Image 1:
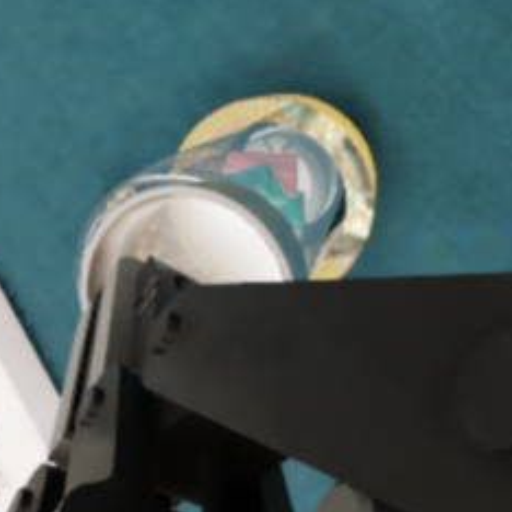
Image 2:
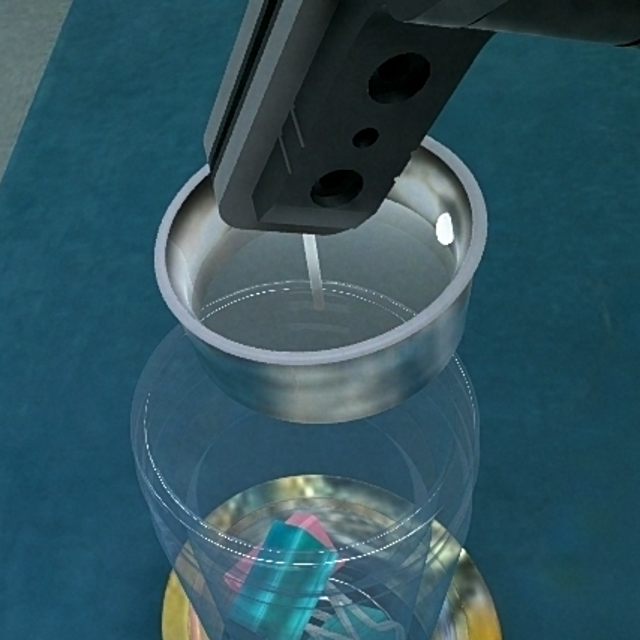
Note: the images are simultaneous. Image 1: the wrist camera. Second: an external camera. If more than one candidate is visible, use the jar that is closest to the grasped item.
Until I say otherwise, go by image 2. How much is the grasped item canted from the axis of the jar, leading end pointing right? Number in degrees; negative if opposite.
4

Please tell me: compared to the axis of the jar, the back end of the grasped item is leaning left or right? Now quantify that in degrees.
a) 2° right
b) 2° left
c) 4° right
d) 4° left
d

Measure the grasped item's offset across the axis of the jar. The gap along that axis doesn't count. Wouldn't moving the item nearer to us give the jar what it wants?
Yes
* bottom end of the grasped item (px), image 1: [215, 274]
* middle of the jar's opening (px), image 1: [175, 281]
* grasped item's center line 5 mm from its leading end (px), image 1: [208, 279]
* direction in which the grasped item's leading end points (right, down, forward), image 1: [0.28, -0.07, 0.96]
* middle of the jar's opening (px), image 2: [292, 406]
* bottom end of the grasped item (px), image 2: [319, 308]
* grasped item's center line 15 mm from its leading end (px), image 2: [311, 255]
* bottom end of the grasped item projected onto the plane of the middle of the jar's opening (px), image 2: [321, 339]
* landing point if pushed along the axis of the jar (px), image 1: [225, 262]

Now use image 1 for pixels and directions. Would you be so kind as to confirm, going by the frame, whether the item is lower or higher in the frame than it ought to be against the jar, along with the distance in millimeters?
Higher, 6.3 mm
